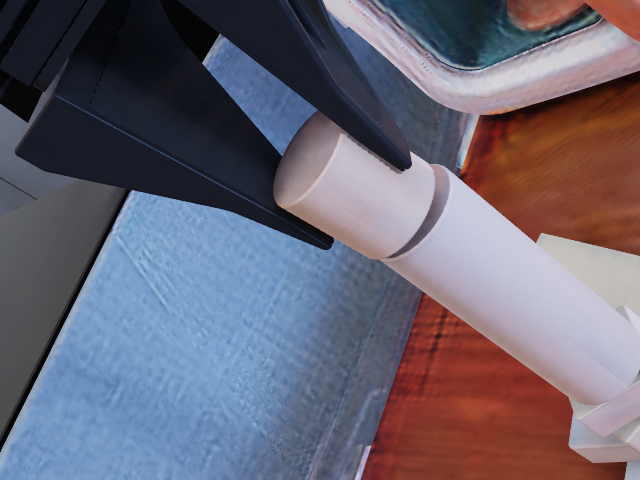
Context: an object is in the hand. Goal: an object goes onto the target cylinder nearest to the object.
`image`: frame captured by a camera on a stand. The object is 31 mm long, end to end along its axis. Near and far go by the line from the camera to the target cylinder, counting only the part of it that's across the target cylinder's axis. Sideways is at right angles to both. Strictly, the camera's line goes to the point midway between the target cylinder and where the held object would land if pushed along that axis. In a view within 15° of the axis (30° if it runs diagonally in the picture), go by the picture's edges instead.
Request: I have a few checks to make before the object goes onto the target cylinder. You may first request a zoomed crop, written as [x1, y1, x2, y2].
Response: [280, 100, 540, 360]
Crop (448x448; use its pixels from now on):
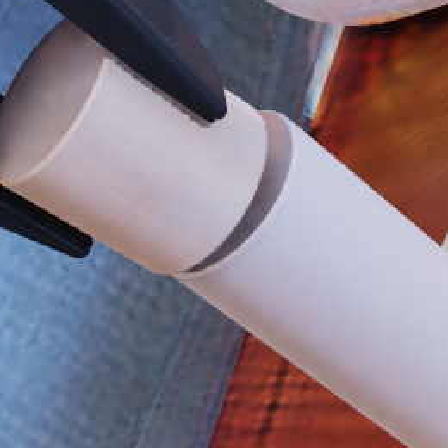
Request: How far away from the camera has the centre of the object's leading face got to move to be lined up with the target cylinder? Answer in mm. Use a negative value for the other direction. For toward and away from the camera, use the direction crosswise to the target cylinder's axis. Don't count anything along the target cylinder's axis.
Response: 1.0
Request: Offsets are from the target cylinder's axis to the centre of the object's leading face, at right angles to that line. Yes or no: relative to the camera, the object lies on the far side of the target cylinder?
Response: No
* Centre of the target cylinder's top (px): (220, 190)
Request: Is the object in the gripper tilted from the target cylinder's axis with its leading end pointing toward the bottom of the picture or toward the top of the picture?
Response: Up
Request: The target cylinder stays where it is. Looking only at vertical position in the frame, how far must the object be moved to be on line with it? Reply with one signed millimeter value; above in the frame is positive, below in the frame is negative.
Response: +1.6 mm
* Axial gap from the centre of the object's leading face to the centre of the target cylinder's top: 2.9 mm
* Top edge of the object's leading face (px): (256, 109)
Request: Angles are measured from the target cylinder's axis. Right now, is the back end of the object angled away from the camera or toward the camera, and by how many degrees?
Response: Away from the camera, 1.7 degrees
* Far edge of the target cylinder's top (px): (181, 161)
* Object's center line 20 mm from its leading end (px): (102, 129)
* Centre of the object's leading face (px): (203, 190)
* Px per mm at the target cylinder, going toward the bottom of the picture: 6.5
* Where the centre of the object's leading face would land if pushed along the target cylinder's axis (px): (216, 200)
